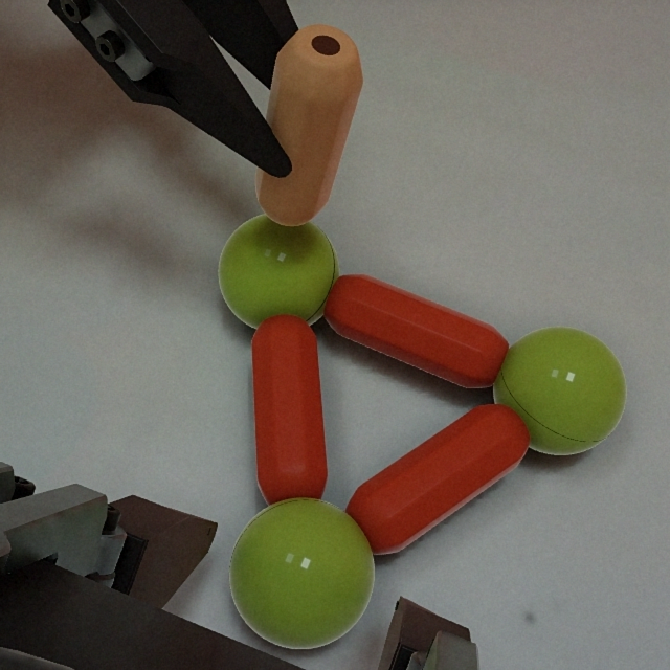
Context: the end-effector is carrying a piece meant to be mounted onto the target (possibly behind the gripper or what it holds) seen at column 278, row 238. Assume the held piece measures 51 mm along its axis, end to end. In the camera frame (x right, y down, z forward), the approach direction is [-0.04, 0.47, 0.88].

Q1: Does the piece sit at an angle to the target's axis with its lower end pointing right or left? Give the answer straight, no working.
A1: left
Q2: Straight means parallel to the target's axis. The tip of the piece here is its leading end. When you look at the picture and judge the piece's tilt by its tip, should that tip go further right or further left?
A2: The tip should go further right.
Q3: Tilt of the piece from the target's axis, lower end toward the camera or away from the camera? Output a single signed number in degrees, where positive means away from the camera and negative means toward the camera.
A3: -4
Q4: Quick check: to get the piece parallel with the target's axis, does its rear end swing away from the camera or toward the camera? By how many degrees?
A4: 4° toward
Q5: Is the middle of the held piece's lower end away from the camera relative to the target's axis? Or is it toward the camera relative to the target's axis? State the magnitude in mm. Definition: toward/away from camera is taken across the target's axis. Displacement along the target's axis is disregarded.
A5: 0.0 mm
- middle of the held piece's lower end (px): (287, 207)
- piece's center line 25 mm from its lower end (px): (304, 136)
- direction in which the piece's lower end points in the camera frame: [-0.20, 0.52, 0.83]
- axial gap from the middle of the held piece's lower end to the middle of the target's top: 13.7 mm
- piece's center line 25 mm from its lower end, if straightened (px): (287, 140)
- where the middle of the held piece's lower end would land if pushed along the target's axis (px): (288, 238)
